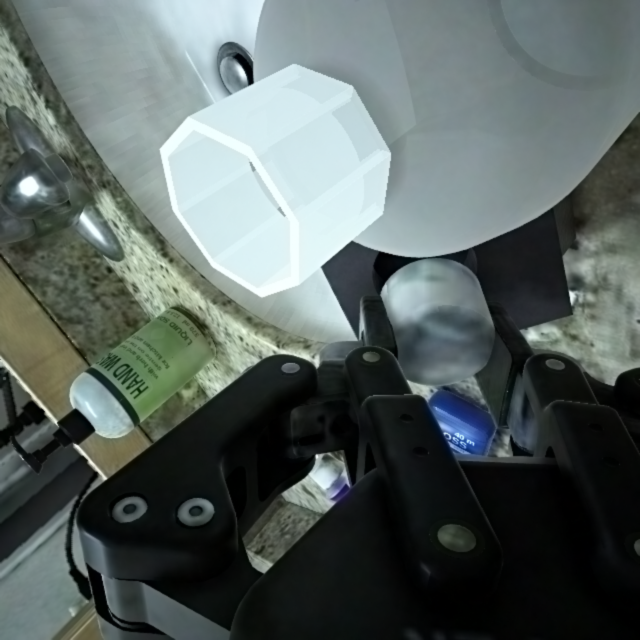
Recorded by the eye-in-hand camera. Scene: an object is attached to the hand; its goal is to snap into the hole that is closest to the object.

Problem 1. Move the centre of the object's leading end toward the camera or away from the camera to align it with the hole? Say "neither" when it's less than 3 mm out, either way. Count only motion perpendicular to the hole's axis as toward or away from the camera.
neither
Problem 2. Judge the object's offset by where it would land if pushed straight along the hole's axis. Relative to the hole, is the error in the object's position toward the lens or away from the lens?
Away from the lens
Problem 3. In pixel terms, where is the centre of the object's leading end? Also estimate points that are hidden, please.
(429, 300)
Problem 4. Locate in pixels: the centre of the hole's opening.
(424, 272)
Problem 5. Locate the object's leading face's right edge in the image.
(481, 289)
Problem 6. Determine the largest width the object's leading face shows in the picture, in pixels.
103
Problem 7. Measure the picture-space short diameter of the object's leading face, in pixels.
78
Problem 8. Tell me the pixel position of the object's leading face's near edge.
(420, 259)
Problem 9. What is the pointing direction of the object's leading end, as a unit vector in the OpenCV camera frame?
[0.02, -0.64, 0.77]
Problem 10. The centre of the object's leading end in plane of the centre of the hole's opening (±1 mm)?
No
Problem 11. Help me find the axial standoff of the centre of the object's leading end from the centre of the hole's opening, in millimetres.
12.5
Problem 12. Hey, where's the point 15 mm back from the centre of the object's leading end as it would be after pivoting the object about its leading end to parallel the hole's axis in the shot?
(436, 332)
